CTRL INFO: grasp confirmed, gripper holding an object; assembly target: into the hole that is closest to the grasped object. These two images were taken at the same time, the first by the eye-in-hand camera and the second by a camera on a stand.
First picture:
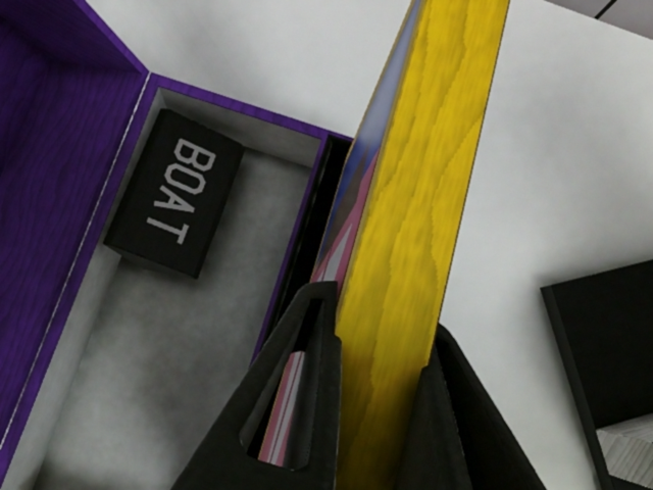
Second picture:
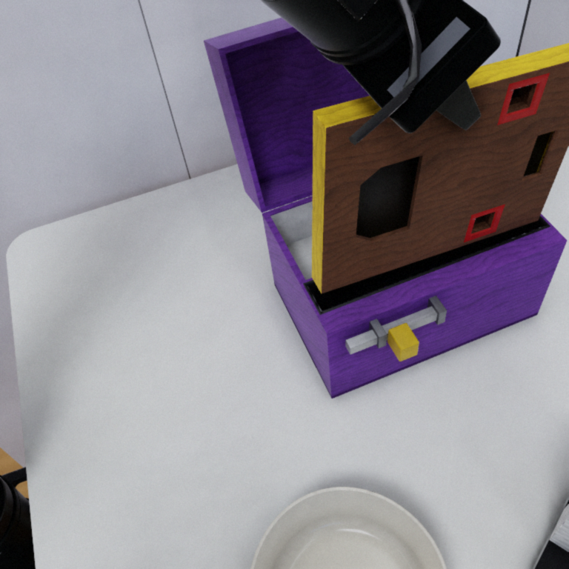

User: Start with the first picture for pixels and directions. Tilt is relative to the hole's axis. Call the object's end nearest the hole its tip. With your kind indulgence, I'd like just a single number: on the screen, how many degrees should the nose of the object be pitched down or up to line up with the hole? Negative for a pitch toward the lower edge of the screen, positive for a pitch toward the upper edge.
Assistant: +3.8°
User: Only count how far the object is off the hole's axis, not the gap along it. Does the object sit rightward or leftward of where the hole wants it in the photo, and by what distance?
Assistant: Rightward, 3 mm
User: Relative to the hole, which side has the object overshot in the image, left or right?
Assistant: Right
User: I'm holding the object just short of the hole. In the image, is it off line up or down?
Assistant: down
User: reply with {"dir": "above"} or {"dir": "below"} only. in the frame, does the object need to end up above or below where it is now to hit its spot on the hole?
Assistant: {"dir": "above"}
